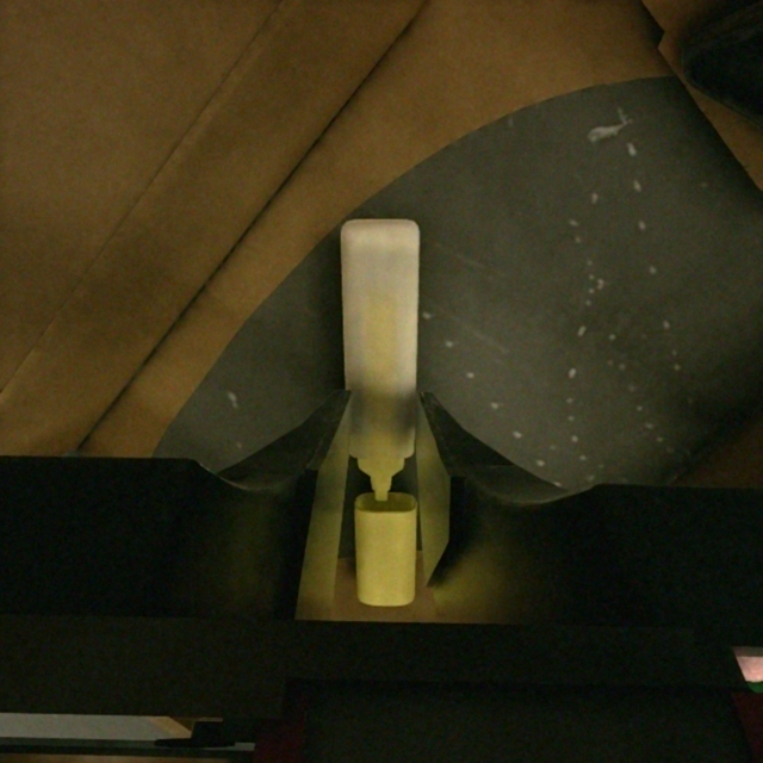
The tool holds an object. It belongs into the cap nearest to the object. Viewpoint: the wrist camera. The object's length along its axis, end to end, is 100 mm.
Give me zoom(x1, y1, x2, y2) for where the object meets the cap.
zoom(310, 390, 460, 540)
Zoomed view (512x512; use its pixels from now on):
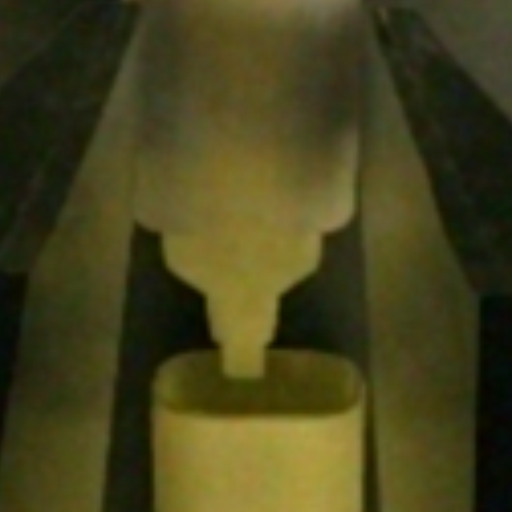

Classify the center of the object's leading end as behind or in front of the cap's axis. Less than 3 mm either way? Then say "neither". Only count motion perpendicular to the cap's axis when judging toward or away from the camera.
neither

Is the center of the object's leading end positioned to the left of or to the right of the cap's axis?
left

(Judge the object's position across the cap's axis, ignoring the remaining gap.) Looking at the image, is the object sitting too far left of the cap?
Yes

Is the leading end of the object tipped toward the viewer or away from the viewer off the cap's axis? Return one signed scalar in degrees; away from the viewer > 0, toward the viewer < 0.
+9

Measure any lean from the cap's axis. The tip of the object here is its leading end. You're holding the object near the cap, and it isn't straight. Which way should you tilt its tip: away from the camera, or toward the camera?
toward
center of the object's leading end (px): [242, 373]
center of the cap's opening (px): [258, 383]
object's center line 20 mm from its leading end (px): [242, 220]
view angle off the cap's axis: 61°
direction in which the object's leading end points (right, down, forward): [0.00, 0.92, 0.40]
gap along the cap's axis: 2.2 mm
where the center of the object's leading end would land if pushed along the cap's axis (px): [242, 390]
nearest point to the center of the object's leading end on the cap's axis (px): [258, 365]
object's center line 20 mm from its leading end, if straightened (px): [241, 206]
